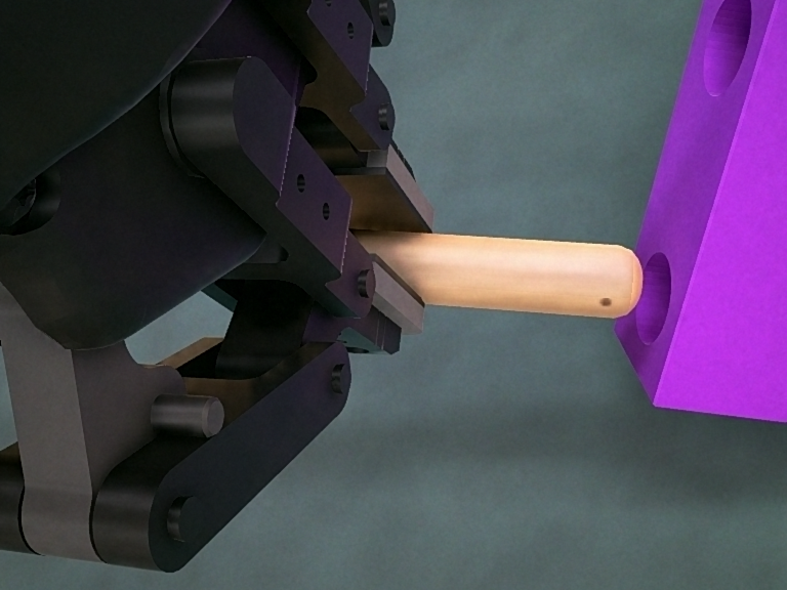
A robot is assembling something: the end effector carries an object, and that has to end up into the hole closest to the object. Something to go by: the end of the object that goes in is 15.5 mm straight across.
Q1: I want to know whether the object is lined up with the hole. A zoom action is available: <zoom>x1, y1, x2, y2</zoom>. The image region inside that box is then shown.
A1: <zoom>357, 130, 787, 560</zoom>
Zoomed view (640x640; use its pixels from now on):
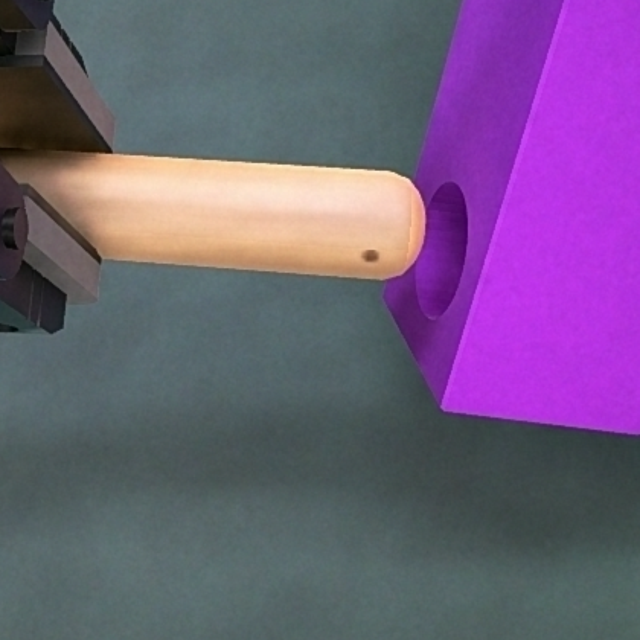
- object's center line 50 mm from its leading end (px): [74, 203]
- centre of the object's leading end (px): [422, 228]
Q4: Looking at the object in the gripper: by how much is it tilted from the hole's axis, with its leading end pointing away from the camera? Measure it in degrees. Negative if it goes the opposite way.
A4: -11.7
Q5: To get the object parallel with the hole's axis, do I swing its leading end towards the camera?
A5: no
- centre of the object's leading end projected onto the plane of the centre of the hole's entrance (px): [463, 233]
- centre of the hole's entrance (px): [440, 250]
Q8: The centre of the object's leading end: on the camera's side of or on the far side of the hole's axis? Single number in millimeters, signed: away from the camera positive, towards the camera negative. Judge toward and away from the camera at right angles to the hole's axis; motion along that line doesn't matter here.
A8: -8.4
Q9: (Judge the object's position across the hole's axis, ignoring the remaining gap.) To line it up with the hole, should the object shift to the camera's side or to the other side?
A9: the other side
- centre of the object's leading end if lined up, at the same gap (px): [400, 245]
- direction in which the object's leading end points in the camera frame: [0.99, 0.07, -0.14]
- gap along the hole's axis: 6.0 mm
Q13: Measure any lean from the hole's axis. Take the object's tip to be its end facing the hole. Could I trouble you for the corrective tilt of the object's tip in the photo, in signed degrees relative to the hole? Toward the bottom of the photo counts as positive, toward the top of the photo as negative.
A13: +3.5°
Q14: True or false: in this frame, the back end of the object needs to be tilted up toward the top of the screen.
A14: True
